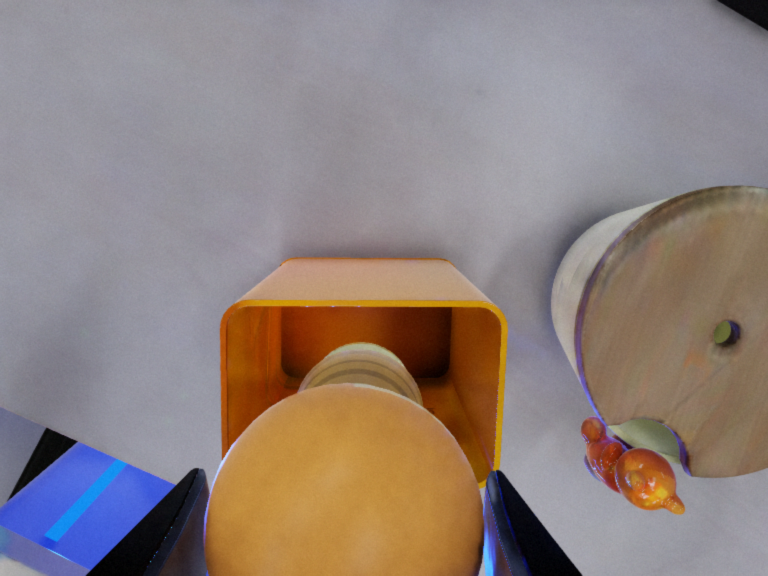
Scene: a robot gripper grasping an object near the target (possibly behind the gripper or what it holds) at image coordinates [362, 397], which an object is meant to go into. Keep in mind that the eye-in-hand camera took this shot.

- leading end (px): (361, 392)
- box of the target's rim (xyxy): [222, 305, 502, 485]
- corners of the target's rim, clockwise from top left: (222, 305), (502, 307), (495, 485), (228, 484)
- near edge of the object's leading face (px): (364, 342)
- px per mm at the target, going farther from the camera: 3.2
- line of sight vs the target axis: 19°
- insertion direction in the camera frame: [-0.02, -0.16, 0.99]
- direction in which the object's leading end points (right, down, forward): [-0.01, -0.09, 1.00]
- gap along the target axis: 2.3 mm
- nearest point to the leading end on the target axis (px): (362, 400)
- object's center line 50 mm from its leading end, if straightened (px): (356, 466)
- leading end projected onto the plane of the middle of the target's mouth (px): (361, 389)
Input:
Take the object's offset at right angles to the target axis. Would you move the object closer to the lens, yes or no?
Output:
No
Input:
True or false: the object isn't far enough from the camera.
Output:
True
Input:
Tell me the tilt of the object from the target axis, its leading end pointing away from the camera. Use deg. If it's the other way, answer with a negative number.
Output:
4
